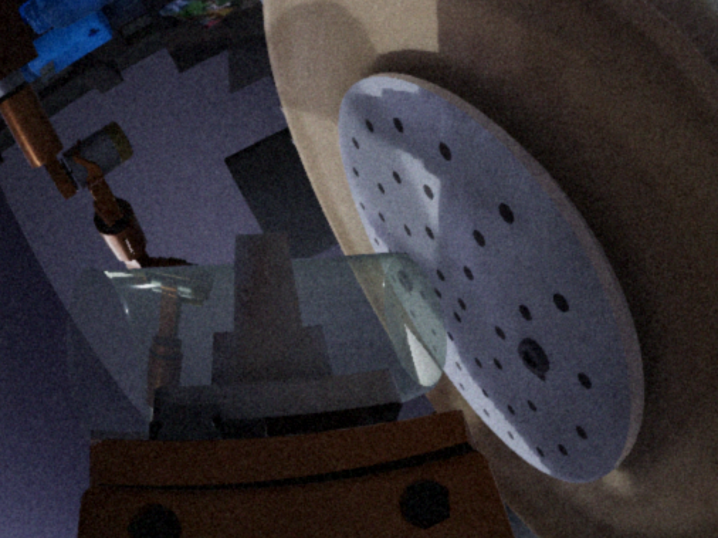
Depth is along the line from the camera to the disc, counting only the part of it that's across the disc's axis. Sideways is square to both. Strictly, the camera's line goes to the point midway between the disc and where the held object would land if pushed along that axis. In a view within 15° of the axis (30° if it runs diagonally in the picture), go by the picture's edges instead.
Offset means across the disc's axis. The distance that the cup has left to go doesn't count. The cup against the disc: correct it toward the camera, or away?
toward the camera
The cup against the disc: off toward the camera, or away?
away
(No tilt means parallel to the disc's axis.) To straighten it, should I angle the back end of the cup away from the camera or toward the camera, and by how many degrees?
Away from the camera, 14 degrees
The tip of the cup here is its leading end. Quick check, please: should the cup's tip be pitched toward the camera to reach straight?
Yes
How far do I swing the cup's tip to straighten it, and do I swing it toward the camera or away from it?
14°, toward the camera
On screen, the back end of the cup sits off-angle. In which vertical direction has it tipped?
Up
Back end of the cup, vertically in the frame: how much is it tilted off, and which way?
16°, up
